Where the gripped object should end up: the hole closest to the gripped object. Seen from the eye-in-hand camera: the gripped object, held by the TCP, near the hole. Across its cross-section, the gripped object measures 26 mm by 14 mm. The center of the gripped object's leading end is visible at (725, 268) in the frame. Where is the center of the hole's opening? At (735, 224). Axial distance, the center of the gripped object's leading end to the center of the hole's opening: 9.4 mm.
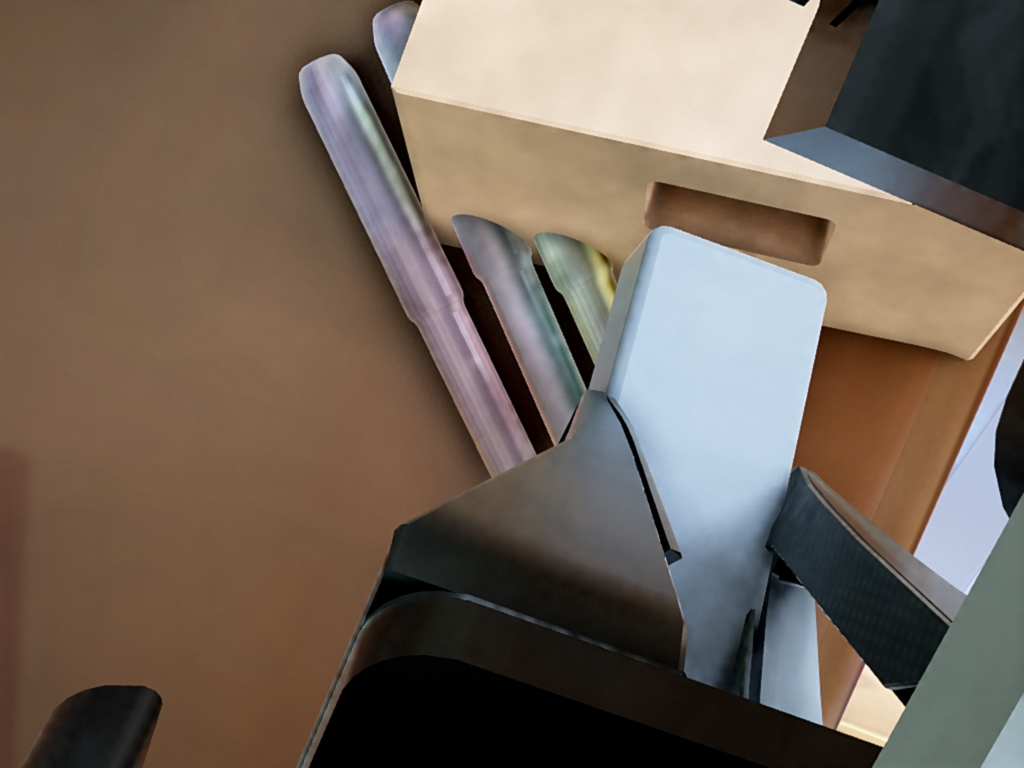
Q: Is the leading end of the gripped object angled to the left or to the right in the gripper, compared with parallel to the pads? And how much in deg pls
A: Left, 2 deg
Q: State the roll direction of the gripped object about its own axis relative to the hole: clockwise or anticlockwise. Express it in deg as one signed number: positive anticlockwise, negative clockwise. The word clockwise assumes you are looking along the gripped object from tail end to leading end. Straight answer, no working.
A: -16
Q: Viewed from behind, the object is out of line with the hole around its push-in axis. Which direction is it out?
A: Clockwise
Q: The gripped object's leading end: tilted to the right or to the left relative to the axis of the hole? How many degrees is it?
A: 0 deg
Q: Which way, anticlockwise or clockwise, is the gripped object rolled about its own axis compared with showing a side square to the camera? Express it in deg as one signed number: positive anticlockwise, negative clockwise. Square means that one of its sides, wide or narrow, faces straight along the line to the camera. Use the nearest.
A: -17
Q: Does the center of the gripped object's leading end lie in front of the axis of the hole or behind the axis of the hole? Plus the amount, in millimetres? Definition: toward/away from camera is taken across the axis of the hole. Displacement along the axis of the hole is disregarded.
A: In front, 4.6 mm
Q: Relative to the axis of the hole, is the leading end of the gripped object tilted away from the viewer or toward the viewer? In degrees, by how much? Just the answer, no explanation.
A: 0 deg
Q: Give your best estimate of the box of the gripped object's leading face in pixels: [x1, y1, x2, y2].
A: [624, 217, 832, 315]
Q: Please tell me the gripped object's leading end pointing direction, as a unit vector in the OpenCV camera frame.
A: [0.27, -0.91, 0.32]
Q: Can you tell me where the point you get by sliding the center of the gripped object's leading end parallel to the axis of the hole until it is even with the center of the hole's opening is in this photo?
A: (740, 209)
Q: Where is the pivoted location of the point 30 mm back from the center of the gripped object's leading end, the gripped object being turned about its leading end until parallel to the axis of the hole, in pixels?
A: (675, 471)
